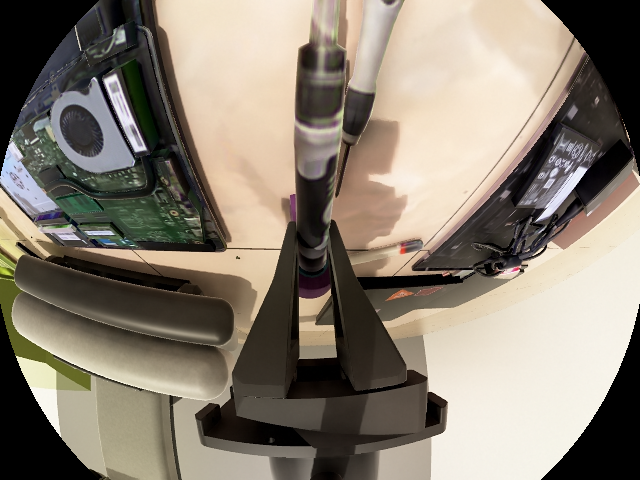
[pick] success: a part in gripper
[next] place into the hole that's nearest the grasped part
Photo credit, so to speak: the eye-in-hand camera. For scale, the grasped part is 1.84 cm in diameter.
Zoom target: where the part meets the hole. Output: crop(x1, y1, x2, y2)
crop(240, 180, 350, 290)
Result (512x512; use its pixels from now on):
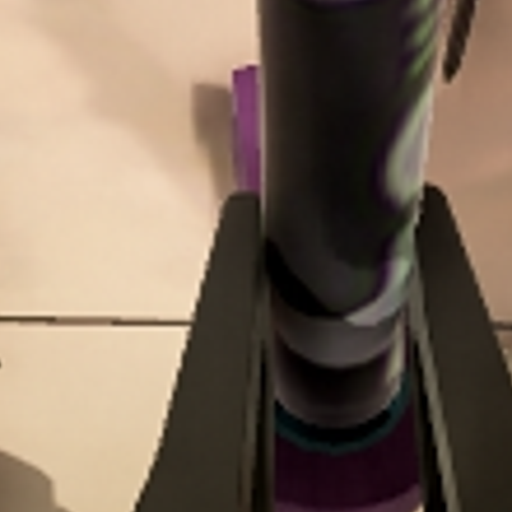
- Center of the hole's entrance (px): [331, 379]
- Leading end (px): [335, 369]
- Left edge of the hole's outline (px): [262, 365]
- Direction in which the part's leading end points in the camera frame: [-0.05, 0.51, 0.86]
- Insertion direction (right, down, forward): [-0.12, 0.50, 0.86]
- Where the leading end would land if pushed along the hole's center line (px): [333, 379]
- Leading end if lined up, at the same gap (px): [333, 370]

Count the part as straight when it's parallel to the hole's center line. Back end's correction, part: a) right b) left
a

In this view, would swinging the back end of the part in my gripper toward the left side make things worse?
Yes
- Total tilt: 4 deg
